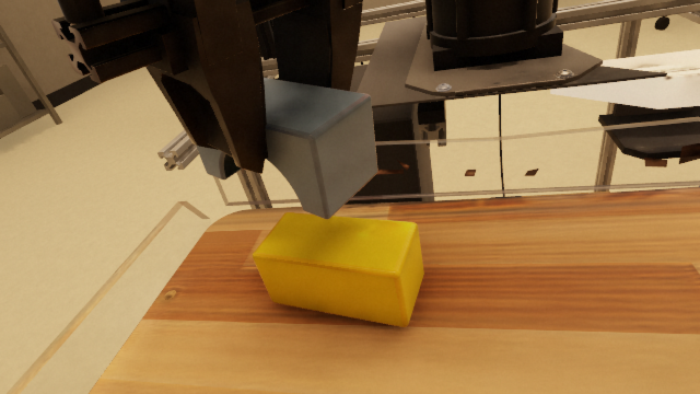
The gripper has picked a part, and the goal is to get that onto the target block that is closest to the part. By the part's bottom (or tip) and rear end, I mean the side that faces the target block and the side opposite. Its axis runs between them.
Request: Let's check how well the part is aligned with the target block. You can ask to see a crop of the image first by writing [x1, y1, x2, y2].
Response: [170, 0, 550, 380]
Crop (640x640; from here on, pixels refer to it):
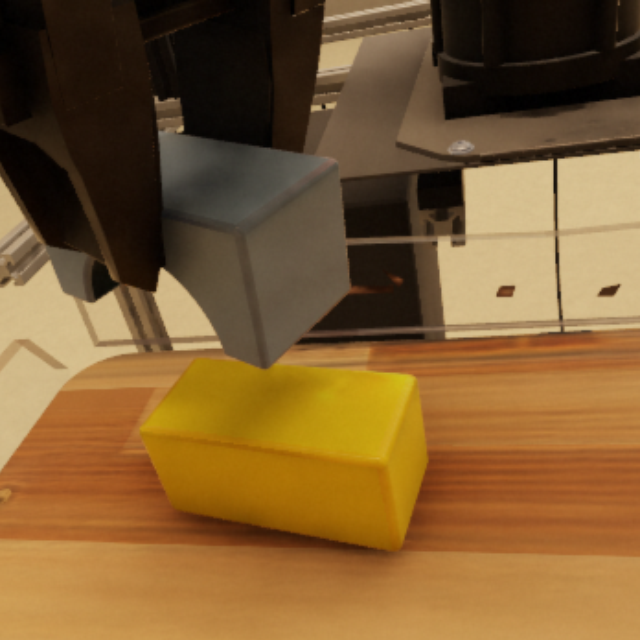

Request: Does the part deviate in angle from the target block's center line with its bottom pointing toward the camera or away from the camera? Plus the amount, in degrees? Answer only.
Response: away, 4 deg

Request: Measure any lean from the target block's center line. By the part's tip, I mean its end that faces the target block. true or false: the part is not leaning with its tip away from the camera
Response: false

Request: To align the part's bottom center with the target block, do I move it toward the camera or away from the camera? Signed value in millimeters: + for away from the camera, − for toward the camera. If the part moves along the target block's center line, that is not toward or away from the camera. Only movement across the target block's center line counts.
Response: -9

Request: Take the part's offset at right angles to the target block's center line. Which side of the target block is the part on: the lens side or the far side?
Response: the far side

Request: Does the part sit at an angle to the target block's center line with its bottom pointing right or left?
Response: left

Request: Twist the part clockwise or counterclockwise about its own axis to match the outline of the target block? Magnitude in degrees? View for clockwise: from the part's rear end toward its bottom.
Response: counterclockwise, 14 deg

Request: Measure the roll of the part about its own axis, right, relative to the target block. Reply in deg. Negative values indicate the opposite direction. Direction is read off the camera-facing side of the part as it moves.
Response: -14

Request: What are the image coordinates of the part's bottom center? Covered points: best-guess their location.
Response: [200, 293]

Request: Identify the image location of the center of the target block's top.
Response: [274, 400]

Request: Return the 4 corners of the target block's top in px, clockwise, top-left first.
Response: [193, 354], [418, 371], [383, 463], [133, 429]

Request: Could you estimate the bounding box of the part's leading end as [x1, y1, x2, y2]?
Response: [61, 236, 353, 374]

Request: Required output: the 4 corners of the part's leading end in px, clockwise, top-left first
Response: [61, 295], [153, 236], [353, 292], [267, 374]

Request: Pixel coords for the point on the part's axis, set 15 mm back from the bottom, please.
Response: [185, 232]

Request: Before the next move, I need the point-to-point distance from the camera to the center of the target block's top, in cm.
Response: 15.5 cm

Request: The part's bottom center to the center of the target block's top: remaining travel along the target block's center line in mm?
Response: 27 mm

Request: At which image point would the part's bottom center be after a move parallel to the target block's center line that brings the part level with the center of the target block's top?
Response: [232, 389]
